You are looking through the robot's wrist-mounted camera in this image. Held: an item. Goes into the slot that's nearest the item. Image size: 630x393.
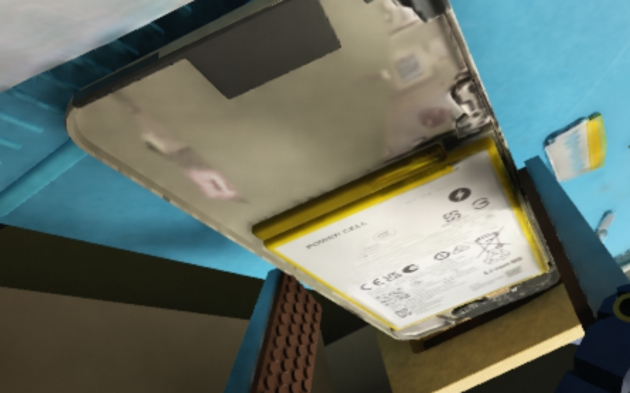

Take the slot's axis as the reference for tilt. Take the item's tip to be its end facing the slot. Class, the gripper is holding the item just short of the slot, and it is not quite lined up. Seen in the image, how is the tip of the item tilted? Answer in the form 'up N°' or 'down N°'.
down 10.1°

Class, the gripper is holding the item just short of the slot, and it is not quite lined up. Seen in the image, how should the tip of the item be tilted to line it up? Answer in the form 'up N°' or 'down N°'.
up 10.1°

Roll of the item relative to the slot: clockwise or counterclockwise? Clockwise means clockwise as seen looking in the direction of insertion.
Clockwise

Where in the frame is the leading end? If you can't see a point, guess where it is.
(479, 309)

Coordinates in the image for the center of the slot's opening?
(485, 312)

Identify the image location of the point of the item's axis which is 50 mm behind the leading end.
(443, 268)

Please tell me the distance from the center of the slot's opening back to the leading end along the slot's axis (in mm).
8.8 mm

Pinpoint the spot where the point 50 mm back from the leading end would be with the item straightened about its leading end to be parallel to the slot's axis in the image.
(435, 292)

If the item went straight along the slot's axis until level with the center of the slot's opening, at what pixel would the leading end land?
(486, 312)
